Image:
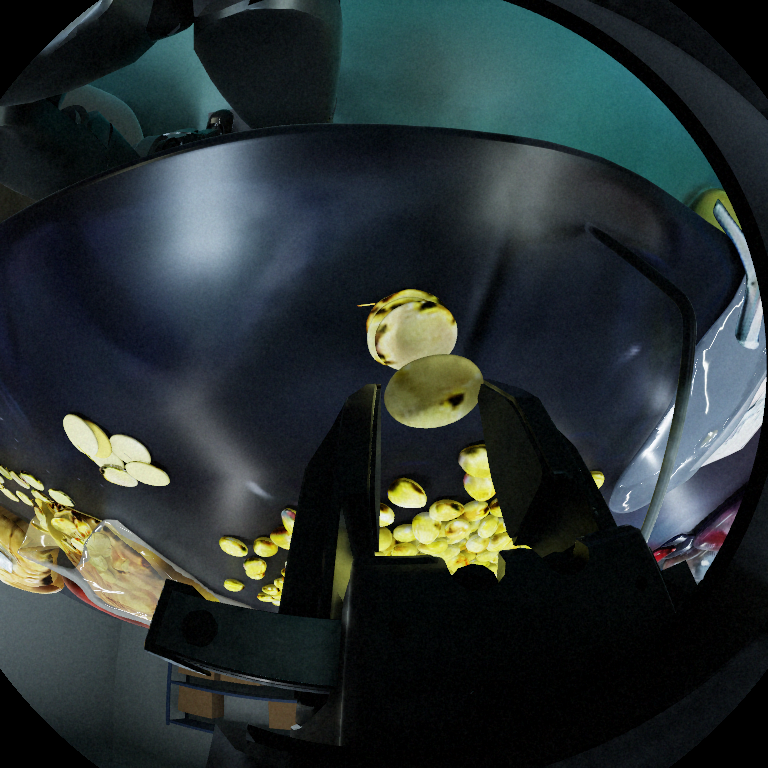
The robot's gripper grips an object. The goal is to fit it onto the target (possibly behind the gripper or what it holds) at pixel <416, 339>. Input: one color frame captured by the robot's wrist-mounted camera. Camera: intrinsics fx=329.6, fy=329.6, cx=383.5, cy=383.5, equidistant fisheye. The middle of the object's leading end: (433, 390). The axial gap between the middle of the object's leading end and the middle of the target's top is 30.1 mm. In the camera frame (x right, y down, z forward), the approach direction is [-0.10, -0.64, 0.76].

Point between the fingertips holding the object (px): (432, 386)
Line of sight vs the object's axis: 47°
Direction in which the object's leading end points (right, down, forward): [-0.10, -0.70, 0.71]
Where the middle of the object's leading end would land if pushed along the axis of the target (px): (417, 340)
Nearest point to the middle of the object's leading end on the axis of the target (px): (433, 389)
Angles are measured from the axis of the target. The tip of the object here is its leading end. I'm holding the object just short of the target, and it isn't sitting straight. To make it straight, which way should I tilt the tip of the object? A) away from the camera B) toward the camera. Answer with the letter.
A
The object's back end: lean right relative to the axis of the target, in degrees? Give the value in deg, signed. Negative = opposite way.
-1
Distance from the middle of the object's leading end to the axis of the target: 0 mm
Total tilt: 4°
